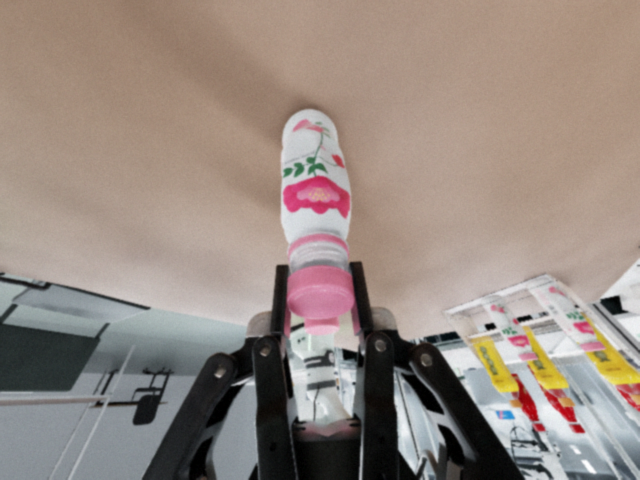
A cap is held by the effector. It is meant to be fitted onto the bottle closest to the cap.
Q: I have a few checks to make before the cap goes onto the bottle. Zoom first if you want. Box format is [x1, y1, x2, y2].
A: [280, 250, 380, 350]
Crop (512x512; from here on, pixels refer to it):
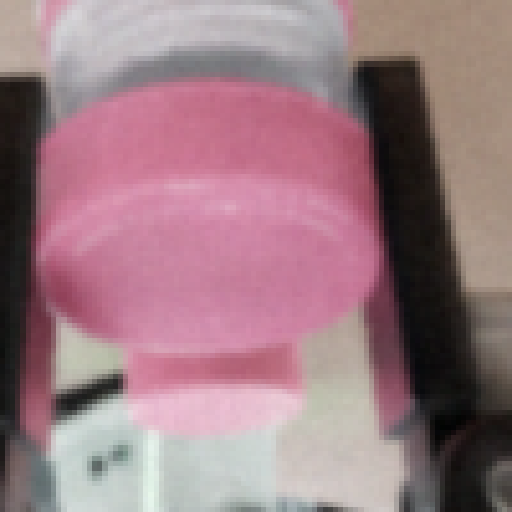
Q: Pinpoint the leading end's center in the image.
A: [204, 186]
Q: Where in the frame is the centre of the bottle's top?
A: [203, 120]
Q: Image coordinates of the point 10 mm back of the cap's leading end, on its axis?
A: [208, 265]
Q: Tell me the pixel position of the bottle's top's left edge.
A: [61, 131]
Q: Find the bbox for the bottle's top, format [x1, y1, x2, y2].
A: [60, 40, 344, 185]
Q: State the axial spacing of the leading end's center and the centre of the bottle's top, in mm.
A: 8.9 mm
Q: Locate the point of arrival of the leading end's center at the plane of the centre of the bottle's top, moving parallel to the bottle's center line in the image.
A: [200, 119]
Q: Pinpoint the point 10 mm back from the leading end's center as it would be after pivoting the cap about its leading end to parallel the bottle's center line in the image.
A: [210, 269]
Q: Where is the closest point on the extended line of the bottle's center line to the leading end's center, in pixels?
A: [208, 187]
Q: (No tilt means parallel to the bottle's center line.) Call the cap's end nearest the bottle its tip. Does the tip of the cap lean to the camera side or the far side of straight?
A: It leans to the far side, by 6°.
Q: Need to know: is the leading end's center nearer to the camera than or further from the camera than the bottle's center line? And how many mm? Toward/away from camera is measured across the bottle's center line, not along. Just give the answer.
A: Nearer, 0.4 mm
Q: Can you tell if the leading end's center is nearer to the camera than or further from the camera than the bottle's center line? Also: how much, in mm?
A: Nearer, 0.4 mm
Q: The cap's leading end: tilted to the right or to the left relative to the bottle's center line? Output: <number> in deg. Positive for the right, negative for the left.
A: 1
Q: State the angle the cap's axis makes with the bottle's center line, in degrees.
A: 6°
